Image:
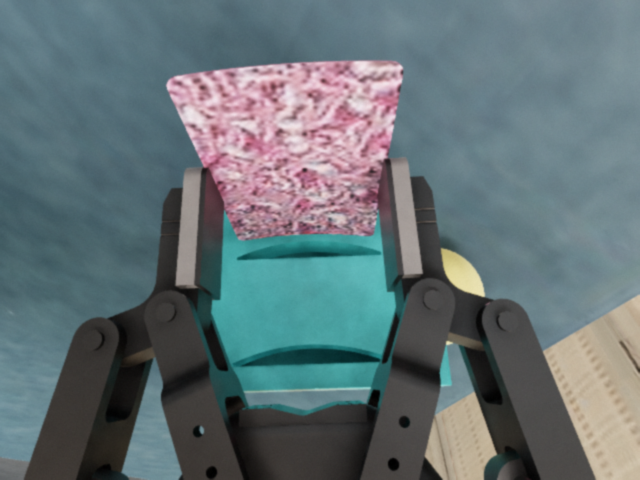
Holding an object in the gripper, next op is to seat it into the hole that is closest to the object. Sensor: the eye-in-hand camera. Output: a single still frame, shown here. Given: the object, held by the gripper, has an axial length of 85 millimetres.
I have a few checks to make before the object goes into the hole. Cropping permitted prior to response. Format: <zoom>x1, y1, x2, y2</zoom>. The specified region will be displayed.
<zoom>130, 10, 450, 330</zoom>
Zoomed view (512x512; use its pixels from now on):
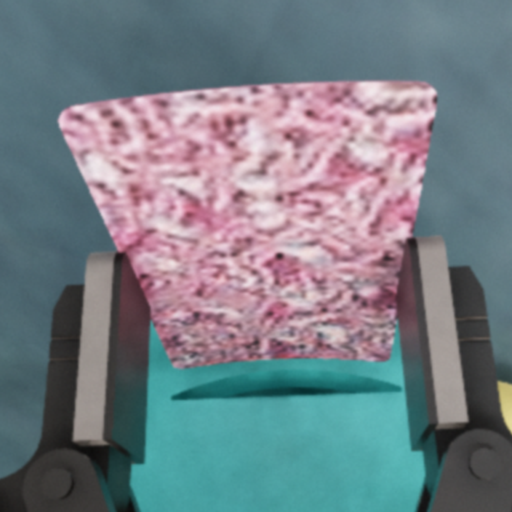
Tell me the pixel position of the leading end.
(281, 362)
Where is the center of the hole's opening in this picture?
(286, 382)
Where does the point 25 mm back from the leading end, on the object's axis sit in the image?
(275, 311)
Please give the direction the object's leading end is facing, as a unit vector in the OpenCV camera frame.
[0.03, 0.45, 0.89]
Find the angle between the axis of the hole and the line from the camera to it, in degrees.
20°
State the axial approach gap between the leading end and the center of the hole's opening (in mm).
2.9 mm
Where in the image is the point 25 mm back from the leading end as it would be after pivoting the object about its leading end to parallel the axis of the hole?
(275, 321)
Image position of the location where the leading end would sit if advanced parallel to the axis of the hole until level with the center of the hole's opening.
(282, 366)
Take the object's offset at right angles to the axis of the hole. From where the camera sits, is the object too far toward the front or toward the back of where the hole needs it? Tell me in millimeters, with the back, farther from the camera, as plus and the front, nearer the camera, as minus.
+4.7 mm
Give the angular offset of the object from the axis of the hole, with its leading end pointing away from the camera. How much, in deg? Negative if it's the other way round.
-6
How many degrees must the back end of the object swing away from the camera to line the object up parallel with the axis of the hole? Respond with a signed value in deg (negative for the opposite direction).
-6
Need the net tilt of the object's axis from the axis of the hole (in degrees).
6°
